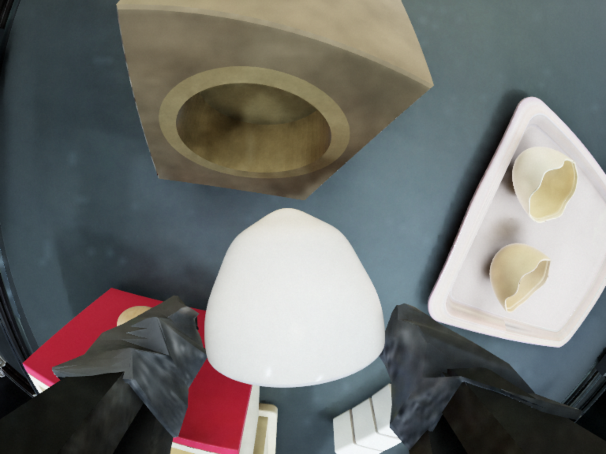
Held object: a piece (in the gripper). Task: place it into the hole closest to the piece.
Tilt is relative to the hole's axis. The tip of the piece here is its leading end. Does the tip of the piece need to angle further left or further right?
Further right
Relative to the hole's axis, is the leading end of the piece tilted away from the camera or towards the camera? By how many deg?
Towards, 8.4°
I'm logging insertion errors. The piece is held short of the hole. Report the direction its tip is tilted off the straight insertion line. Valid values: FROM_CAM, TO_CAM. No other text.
TO_CAM
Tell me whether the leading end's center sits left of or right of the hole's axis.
Right
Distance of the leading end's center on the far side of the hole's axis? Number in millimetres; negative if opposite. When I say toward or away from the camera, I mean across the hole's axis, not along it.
-3.2
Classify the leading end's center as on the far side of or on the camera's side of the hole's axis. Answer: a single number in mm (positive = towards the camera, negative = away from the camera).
+3.2
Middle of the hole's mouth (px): [252, 137]
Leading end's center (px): [285, 208]
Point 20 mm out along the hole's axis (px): [242, 212]
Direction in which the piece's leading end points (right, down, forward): [-0.07, -0.99, 0.10]
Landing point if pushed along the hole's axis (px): [290, 134]
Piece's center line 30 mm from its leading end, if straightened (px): [278, 349]
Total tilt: 11.6°
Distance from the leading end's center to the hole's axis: 10.1 mm
